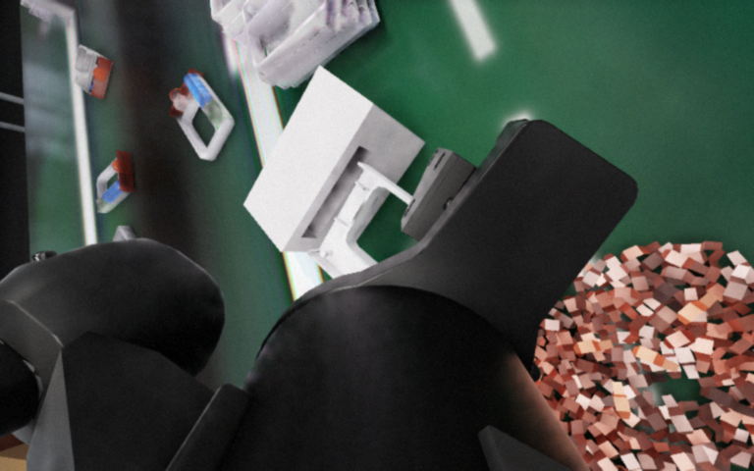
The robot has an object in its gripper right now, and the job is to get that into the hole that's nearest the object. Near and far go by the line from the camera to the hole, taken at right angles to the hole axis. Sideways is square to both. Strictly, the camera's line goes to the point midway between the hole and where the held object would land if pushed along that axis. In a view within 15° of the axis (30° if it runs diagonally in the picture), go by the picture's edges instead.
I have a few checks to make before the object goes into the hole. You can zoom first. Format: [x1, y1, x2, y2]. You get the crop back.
[250, 60, 450, 260]
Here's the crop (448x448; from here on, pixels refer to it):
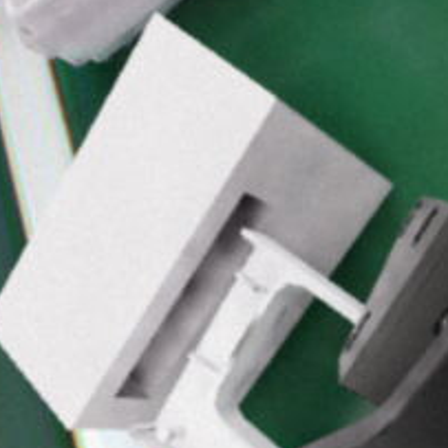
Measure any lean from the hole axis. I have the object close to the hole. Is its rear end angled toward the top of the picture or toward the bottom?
Top
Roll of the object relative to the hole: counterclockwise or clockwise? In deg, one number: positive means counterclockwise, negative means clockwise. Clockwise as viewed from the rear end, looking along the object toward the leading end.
1
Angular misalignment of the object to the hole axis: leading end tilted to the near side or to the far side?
Near side
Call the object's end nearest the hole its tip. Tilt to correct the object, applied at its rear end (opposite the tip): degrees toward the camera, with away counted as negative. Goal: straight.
4°
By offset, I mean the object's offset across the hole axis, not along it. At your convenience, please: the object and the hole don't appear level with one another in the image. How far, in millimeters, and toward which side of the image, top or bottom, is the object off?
Toward the bottom, 6 mm
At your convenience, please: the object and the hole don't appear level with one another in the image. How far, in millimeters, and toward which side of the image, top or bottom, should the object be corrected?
Toward the top, 6 mm
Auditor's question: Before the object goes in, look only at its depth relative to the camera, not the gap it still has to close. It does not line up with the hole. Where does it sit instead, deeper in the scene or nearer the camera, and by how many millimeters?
Nearer the camera, 7 mm
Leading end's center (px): (194, 336)
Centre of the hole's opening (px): (194, 304)
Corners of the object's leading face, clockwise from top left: (243, 227), (265, 235), (152, 431), (127, 433)
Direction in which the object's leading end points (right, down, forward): [-0.72, -0.59, 0.37]
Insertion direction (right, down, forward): [-0.64, -0.63, 0.44]
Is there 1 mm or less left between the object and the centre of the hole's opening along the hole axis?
No
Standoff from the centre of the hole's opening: 12 mm
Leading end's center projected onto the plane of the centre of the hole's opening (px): (167, 309)
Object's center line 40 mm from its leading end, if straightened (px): (292, 435)
